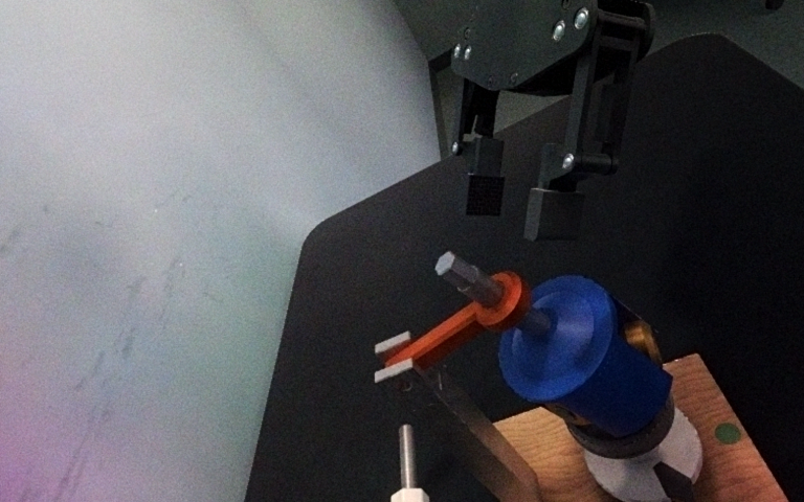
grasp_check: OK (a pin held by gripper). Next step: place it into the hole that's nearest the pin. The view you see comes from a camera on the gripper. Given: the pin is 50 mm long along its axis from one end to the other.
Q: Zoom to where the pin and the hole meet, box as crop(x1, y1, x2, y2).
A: crop(330, 312, 520, 502)
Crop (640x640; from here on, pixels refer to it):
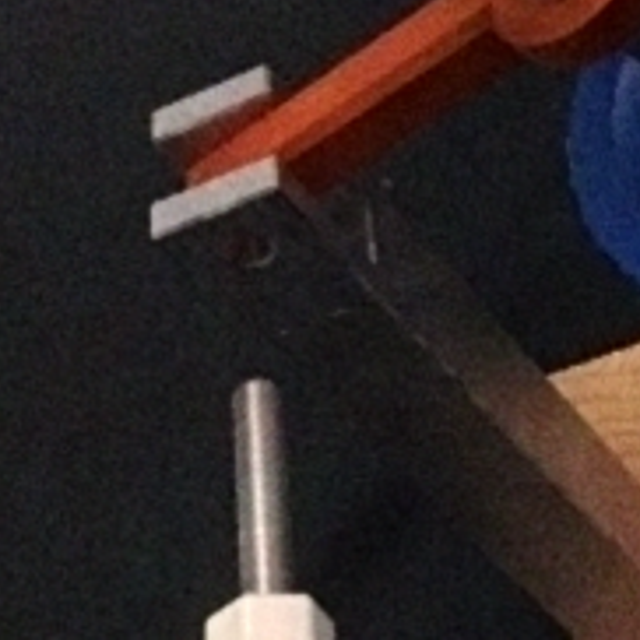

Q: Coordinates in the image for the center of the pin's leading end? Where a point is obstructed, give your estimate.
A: (257, 388)

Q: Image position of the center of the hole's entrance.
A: (249, 250)

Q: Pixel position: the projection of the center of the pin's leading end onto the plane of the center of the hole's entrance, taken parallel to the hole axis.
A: (250, 217)

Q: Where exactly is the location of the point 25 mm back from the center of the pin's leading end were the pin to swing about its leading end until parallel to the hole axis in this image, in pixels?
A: (265, 589)

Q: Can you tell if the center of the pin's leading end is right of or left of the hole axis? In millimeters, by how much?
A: Right, 0.3 mm

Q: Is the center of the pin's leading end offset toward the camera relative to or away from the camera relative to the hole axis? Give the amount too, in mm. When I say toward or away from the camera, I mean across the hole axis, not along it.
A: Toward, 7.5 mm

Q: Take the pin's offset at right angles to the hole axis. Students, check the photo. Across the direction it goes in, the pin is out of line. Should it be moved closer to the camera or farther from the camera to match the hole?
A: Farther
